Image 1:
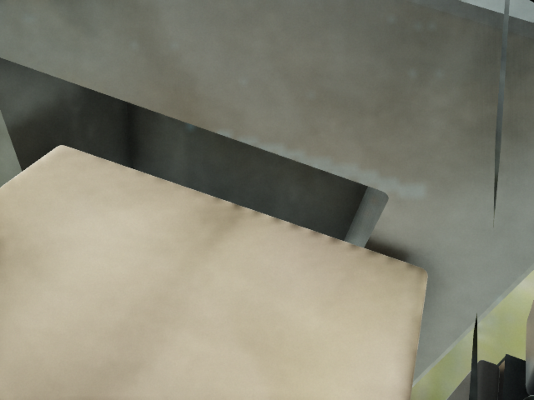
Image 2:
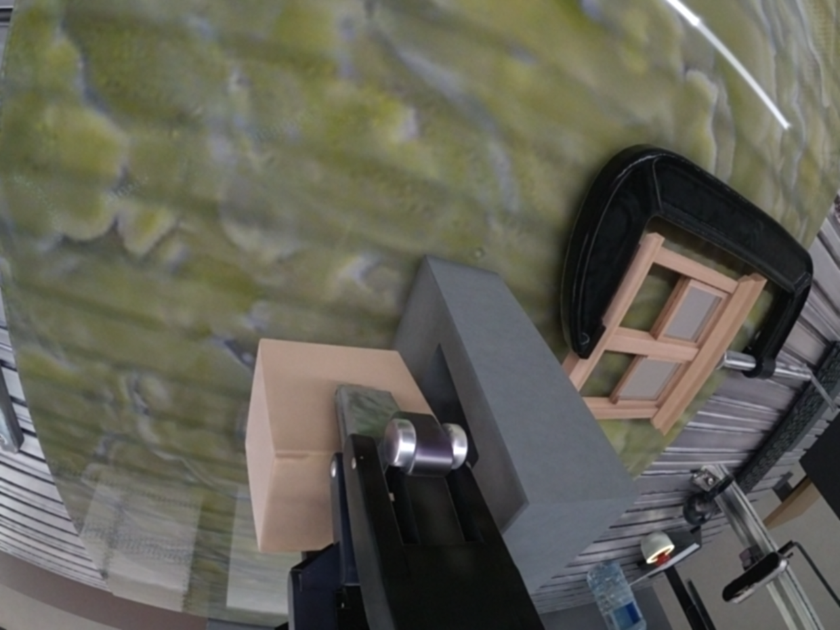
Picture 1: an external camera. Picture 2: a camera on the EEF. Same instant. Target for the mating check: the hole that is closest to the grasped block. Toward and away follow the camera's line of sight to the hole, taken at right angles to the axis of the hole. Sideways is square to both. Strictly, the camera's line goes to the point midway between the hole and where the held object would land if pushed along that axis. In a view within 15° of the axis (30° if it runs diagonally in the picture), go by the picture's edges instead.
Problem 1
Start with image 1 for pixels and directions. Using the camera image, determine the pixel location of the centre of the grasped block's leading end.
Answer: (216, 322)
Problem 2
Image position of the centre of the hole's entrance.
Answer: (175, 243)
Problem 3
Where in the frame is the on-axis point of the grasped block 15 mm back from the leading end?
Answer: (179, 388)
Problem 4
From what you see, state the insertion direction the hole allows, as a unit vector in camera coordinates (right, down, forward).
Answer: [0.33, -0.70, 0.63]
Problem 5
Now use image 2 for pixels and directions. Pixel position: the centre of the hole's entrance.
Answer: (428, 447)
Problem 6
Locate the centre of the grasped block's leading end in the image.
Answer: (399, 447)
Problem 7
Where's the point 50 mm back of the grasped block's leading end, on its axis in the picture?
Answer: (283, 447)
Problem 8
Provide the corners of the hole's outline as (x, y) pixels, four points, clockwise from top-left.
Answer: (439, 341), (479, 457), (415, 550), (396, 440)
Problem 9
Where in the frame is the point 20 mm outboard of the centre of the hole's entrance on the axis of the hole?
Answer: (379, 443)
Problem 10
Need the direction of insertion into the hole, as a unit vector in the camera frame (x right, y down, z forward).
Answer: [0.93, 0.19, 0.30]
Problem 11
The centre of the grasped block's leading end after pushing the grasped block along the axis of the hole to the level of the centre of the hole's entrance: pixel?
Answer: (415, 448)
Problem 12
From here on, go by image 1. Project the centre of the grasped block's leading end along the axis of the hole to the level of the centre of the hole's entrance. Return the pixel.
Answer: (231, 291)
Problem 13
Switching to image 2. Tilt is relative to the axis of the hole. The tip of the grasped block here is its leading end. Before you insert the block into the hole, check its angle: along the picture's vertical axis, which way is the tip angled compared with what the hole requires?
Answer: Up
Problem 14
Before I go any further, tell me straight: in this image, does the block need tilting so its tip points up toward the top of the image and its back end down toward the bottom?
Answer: No
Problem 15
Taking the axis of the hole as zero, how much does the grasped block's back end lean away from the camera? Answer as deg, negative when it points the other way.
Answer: -9
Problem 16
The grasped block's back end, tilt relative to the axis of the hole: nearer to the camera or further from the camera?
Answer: Nearer
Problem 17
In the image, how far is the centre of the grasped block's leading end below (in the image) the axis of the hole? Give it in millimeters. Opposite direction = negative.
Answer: 1
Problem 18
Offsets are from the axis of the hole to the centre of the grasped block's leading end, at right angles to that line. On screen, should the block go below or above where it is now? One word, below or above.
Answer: above
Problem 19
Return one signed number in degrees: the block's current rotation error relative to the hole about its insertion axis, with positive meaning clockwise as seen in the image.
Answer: -4
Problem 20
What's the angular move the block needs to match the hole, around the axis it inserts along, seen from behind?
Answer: 4 degrees clockwise
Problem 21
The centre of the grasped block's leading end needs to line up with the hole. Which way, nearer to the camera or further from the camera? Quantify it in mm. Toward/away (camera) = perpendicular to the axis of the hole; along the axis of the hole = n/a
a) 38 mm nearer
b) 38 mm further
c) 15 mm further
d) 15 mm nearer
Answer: d
